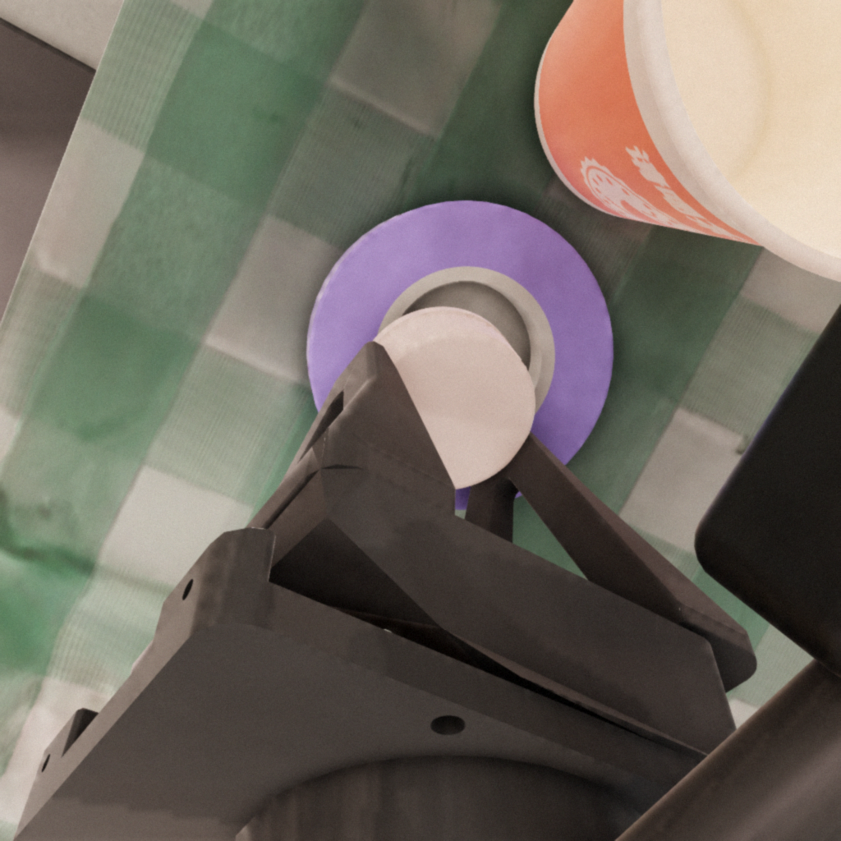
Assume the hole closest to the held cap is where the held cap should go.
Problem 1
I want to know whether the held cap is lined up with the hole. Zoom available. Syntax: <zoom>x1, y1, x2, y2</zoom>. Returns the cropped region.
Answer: <zoom>220, 170, 650, 600</zoom>
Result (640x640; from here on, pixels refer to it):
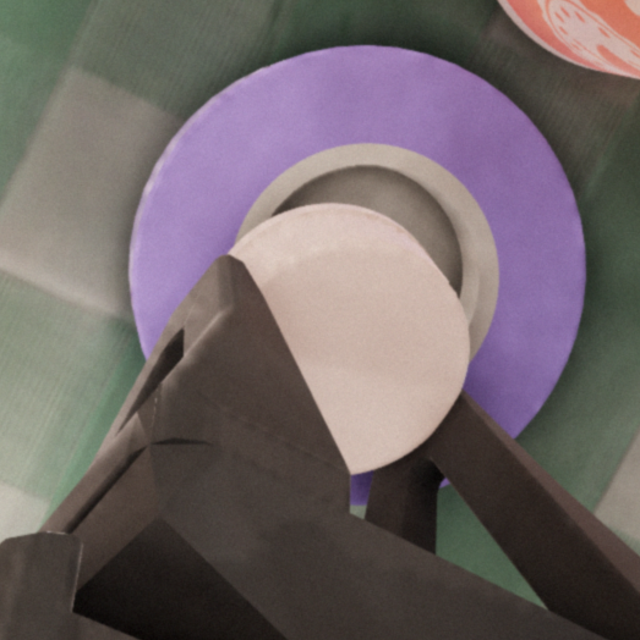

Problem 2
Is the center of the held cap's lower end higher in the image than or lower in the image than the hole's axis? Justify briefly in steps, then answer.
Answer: Leading end at [323, 322], hole at [365, 283]
Gap along the axis ≈ 15.4 mm
Pushed straight in, it lands at [307, 309]
Its miss has a component of 24.8 px toward the bottom of the picture
Scale that way ≈ 6.0 px/mm
Offset = 24.8 / 6.0 = 4.1 mm
So: lower

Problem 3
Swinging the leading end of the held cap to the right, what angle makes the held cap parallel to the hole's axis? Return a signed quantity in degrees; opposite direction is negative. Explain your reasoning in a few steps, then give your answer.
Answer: Leading end at [323, 322]
10 mm back along its center line: [337, 347]
If it were straight, that would be at [335, 333]
The difference has a component of 3.1 px to the right
At about 6.72 px/mm, that's 3.1 / 6.72 = 0.5 mm
Its back end leans asin(0.5 / 10) = 3° that way, so its leading end points to the left
So: 3

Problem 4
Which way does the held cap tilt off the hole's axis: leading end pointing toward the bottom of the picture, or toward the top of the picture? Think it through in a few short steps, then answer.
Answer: Leading end at [323, 322]
10 mm back along its center line: [337, 347]
If it were straight, that would be at [335, 333]
The difference has a component of 14.7 px toward the bottom of the picture
At about 6.73 px/mm, that's 14.7 / 6.73 = 2.2 mm
Its back end leans asin(2.2 / 10) = 13° that way, so its leading end points toward the top of the picture
So: up

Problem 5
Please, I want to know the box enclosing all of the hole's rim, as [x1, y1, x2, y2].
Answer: [249, 164, 478, 397]

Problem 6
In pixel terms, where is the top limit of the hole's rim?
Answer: [366, 164]

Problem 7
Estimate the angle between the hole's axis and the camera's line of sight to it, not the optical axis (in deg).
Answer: 14

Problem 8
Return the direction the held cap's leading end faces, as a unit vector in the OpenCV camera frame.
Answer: [-0.20, -0.39, 0.90]

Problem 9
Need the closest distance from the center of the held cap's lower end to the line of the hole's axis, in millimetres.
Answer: 10.7
